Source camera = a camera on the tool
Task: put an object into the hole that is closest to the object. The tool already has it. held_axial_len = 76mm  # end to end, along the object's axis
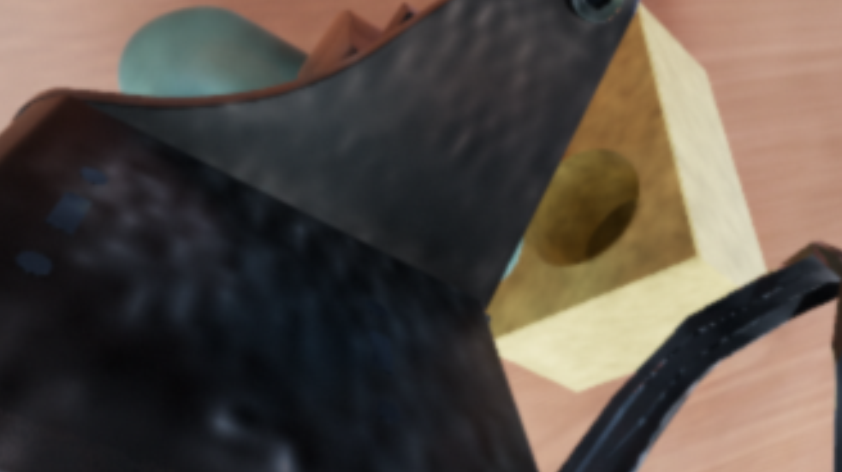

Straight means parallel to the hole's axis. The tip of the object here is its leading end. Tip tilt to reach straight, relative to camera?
21.1° away from the camera.
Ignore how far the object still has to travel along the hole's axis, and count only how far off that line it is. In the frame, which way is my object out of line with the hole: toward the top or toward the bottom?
bottom
